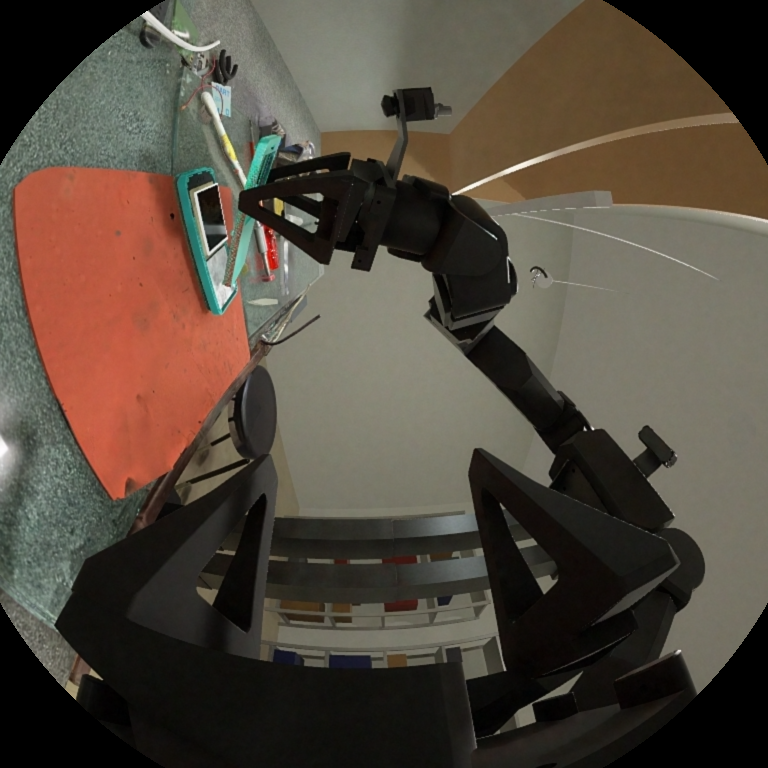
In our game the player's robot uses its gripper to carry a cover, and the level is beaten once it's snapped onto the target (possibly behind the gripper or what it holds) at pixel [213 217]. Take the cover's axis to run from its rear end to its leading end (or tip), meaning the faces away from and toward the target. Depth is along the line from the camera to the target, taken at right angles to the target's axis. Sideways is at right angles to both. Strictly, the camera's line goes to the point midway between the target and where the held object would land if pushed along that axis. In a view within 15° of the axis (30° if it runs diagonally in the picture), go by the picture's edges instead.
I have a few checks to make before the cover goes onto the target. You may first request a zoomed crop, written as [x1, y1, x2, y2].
[90, 110, 340, 360]
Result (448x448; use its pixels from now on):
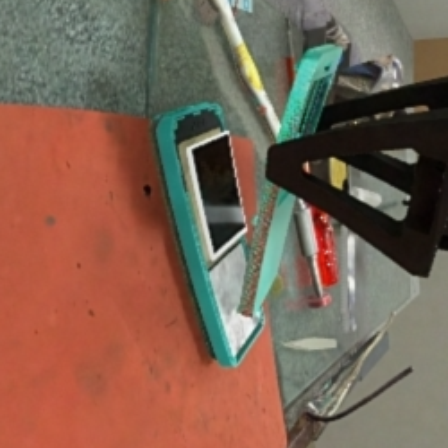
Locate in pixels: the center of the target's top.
[220, 192]
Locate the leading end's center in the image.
[272, 182]
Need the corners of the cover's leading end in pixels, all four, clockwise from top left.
[293, 62], [322, 51], [262, 269], [234, 318]
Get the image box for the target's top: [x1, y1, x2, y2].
[188, 130, 248, 261]
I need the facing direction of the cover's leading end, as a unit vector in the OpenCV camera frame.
[-0.89, -0.20, -0.40]
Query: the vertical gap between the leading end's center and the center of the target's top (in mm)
26.9 mm
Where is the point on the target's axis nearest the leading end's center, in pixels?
[272, 182]
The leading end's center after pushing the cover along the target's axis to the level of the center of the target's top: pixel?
[219, 192]
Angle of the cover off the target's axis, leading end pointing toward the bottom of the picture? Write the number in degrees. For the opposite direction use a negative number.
-22.8
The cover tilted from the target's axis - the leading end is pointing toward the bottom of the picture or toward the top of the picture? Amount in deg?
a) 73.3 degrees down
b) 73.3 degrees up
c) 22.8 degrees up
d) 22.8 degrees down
c
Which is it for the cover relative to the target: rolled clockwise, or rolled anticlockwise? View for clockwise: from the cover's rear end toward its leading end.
anticlockwise
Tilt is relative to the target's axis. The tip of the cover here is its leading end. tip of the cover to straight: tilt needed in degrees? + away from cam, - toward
+11.0°
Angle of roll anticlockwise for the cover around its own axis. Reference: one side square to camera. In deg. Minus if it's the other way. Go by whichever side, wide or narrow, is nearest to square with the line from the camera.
21.2
